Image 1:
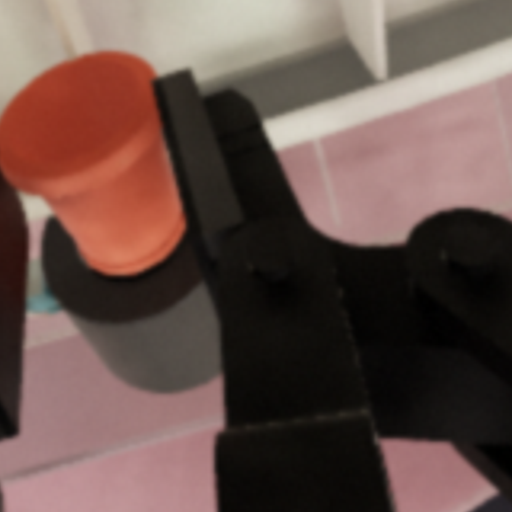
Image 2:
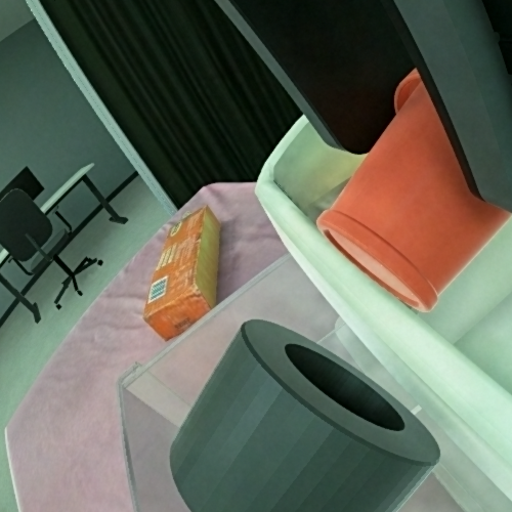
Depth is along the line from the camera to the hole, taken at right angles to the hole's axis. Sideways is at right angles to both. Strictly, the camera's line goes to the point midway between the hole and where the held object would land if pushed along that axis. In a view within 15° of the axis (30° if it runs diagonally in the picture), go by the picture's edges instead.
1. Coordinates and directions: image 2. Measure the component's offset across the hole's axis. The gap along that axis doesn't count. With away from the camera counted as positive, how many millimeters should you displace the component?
15 mm
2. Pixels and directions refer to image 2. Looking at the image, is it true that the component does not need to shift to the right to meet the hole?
No
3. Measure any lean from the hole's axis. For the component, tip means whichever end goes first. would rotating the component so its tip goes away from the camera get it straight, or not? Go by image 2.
yes
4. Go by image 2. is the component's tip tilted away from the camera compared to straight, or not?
no
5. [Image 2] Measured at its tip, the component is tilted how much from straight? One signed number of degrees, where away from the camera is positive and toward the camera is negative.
-4°
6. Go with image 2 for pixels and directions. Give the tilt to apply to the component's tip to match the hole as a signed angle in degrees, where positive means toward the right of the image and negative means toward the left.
+4°
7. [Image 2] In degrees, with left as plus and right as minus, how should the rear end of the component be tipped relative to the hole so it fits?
+4°
